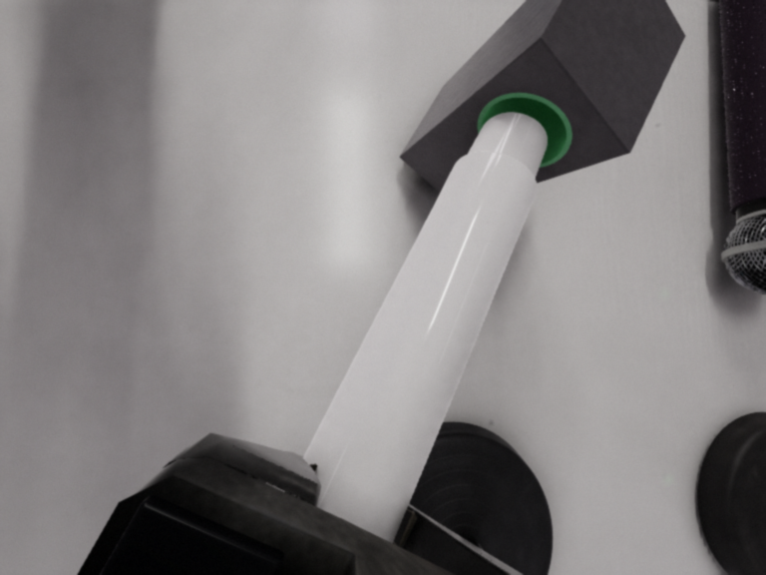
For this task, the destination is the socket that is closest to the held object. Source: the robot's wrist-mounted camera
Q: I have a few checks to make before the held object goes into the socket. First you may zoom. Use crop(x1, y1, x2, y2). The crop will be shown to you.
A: crop(250, 50, 630, 430)
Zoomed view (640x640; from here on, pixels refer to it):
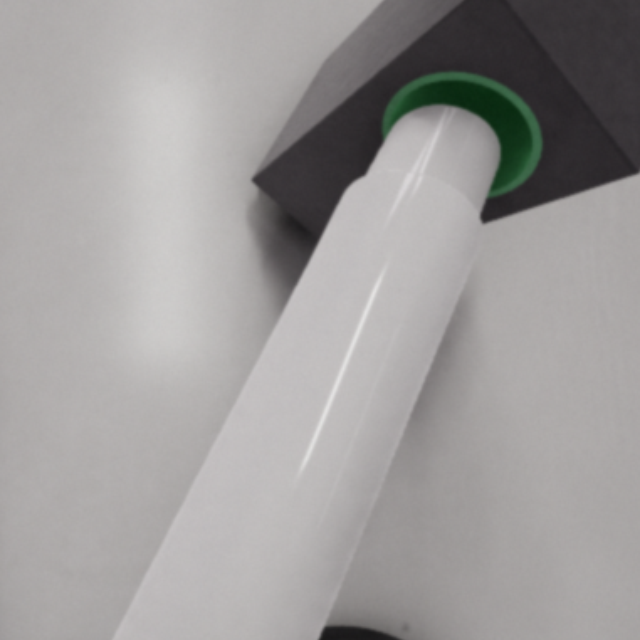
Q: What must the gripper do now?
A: Tilt the held object's tail end 3 degrees left, pivoting on its leading end. Move the held object 1.9 mm right and 1.7 mm away from the camera. Then guide it straight in.
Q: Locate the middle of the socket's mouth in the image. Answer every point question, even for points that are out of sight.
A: (455, 143)
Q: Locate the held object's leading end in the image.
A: (442, 149)
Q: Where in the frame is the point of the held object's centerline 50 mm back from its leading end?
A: (356, 335)
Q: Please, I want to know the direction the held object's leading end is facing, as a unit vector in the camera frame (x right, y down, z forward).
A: [0.45, -0.87, 0.20]
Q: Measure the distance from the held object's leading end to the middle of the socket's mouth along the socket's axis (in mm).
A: 4.4 mm
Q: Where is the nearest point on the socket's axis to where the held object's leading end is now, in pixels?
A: (447, 157)
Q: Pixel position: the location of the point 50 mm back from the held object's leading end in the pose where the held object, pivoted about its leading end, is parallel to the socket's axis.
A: (341, 332)
